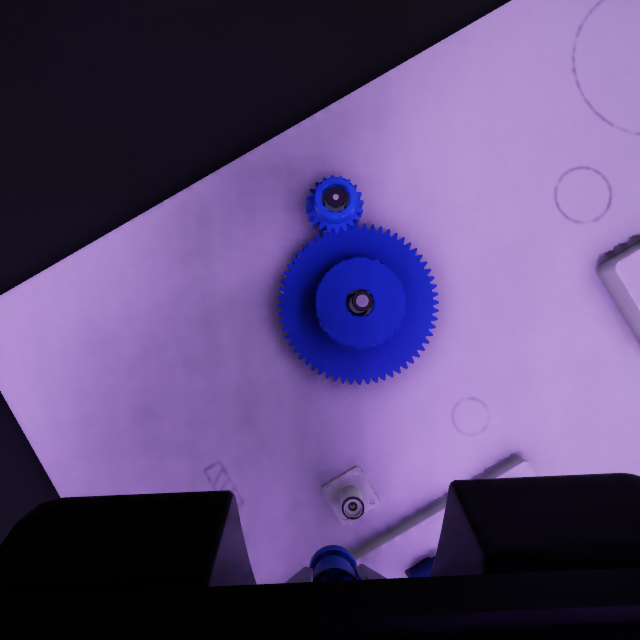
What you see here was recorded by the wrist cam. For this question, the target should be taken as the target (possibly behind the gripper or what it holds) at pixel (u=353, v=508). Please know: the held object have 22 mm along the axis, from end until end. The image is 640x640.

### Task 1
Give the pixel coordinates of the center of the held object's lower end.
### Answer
[333, 568]
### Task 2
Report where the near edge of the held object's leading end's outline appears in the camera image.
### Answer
[330, 544]
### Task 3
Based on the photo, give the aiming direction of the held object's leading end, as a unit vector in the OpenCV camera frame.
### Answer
[0.00, 0.03, 1.00]
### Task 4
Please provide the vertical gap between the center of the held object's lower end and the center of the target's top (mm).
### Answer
33
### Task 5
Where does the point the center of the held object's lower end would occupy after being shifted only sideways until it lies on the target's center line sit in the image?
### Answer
[359, 545]
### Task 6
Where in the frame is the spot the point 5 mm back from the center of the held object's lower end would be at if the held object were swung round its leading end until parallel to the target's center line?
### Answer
[333, 576]
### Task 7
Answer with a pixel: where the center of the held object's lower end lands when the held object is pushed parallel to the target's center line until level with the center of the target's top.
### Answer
[330, 527]
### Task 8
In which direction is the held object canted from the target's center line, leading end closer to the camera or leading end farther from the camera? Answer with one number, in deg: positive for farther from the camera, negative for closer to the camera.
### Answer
0
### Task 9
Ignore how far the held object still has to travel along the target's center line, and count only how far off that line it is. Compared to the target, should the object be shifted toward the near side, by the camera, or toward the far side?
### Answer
Toward the near side, 6 mm.
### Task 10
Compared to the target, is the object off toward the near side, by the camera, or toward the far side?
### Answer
Toward the far side, 6 mm.
